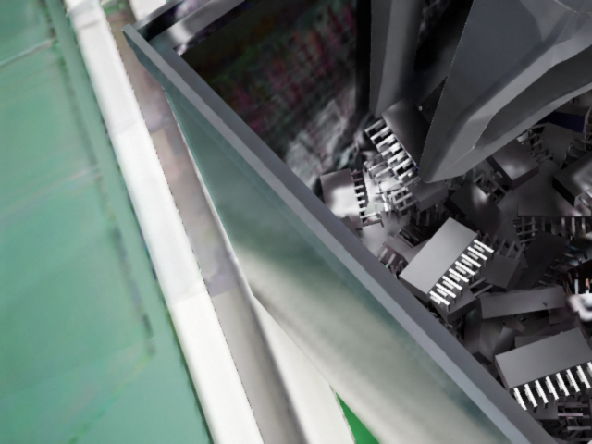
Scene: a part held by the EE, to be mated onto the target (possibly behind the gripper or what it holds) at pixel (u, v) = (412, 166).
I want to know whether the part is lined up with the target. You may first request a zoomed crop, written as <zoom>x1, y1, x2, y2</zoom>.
<zoom>340, 80, 520, 260</zoom>
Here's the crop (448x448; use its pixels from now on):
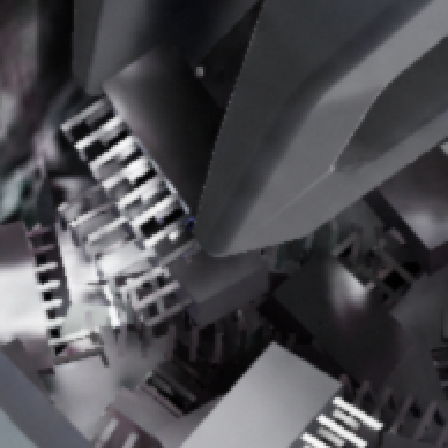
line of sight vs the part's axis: 18 degrees
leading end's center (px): [172, 168]
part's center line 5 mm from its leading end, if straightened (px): [169, 139]
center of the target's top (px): [179, 216]
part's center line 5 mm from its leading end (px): [167, 154]

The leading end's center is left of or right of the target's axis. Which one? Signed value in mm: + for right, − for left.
-0.2
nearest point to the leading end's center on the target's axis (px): [174, 168]

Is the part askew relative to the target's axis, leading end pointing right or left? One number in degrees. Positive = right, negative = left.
+4

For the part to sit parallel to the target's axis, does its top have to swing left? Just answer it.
no

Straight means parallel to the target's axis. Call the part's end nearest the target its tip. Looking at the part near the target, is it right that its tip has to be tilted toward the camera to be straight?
Yes

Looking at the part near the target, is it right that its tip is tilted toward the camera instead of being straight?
No
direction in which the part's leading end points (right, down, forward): [0.21, 0.22, 0.95]
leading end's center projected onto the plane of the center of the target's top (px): [177, 216]

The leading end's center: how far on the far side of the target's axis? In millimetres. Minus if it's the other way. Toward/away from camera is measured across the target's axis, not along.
0.0

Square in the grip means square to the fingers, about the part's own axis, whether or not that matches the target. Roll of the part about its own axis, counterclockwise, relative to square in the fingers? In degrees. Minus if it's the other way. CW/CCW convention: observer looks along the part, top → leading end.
-1
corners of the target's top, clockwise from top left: [93, 170], [162, 132], [268, 264], [197, 304]
